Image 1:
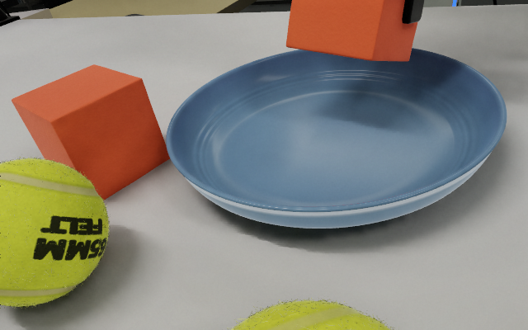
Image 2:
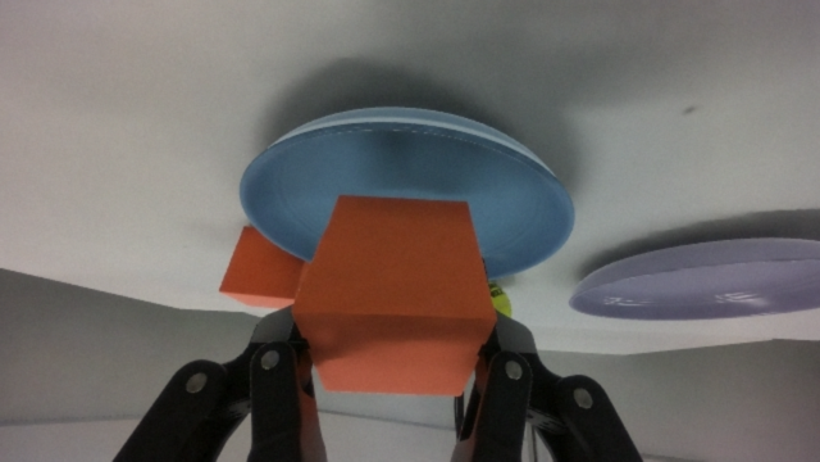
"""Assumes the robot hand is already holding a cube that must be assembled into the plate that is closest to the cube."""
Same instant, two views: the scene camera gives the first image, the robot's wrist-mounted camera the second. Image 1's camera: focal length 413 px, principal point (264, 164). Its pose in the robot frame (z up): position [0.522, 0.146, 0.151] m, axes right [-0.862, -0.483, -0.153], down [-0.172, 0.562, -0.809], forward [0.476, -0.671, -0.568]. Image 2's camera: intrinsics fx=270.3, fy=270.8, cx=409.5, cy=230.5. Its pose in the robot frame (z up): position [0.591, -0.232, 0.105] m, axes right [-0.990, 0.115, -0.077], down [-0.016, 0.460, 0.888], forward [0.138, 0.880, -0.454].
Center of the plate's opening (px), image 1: (323, 102)
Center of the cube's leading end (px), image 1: (348, 54)
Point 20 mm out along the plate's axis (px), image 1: (321, 72)
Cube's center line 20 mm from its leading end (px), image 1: (354, 22)
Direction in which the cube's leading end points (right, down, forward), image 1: [-0.12, 0.94, 0.32]
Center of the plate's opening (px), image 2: (404, 243)
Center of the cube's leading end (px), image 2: (401, 246)
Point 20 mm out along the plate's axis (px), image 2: (402, 272)
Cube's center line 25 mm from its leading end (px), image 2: (399, 283)
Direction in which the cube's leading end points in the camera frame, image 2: [0.02, -0.65, 0.76]
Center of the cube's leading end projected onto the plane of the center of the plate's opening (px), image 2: (404, 218)
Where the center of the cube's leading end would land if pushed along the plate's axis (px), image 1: (349, 79)
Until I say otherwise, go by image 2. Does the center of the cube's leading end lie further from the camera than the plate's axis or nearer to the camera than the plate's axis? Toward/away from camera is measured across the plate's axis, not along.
Nearer
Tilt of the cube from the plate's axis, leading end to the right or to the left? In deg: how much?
Left, 2 degrees
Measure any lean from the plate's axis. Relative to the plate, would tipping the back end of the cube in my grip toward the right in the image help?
No
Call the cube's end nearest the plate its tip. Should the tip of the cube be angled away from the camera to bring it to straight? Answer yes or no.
no
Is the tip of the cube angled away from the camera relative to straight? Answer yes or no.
yes
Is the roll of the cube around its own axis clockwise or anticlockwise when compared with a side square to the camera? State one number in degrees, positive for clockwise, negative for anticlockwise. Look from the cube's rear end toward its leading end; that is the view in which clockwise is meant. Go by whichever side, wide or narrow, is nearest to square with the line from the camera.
-1
